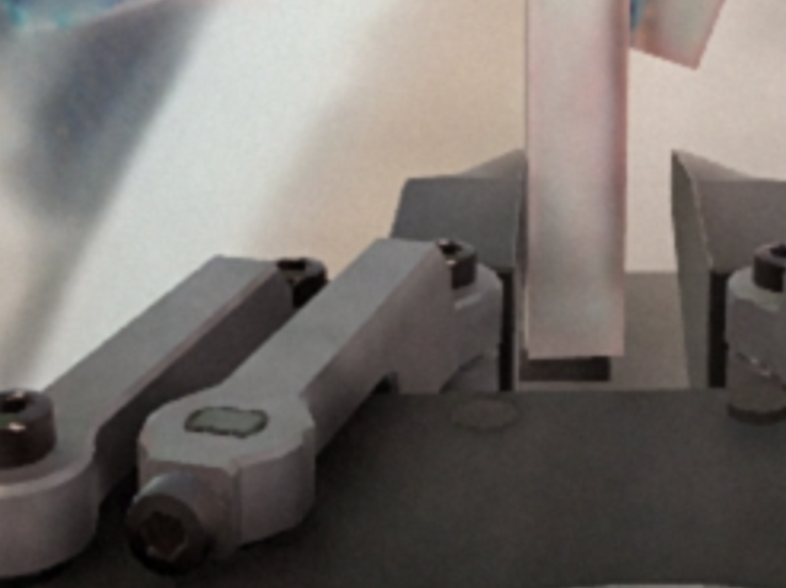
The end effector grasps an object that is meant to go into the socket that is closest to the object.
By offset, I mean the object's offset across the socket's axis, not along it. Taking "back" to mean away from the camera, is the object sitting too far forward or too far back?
too far forward
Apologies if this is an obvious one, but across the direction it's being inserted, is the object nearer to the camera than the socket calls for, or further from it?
nearer
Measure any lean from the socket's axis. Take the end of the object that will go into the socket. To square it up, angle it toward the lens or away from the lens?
Toward the lens
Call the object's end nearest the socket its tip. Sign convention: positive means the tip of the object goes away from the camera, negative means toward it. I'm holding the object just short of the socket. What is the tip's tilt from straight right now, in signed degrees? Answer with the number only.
7
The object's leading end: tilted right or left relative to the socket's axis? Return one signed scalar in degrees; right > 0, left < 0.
1
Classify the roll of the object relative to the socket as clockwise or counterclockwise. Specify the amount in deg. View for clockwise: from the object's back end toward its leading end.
4° counterclockwise
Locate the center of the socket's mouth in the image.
(555, 365)
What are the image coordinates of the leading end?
(573, 340)
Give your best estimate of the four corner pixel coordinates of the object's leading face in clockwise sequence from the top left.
(524, 327), (616, 321), (623, 355), (528, 360)
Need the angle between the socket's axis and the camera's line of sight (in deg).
68
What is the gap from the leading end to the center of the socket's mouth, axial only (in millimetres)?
4.8
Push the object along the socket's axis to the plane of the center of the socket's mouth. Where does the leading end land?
(572, 379)
